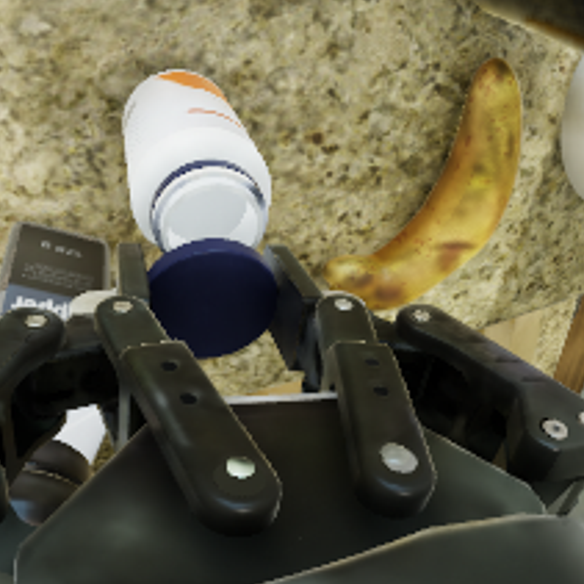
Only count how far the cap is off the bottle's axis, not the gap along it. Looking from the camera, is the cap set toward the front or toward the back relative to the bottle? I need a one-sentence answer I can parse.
It is set toward the back.
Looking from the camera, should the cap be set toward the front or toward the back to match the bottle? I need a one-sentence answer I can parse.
It should be set toward the front.
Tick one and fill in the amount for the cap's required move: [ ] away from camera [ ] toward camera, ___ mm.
Toward camera, 1.9 mm
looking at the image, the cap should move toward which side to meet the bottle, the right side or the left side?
the right side
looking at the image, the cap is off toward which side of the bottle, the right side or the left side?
the left side
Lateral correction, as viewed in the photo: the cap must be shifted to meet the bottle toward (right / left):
Right
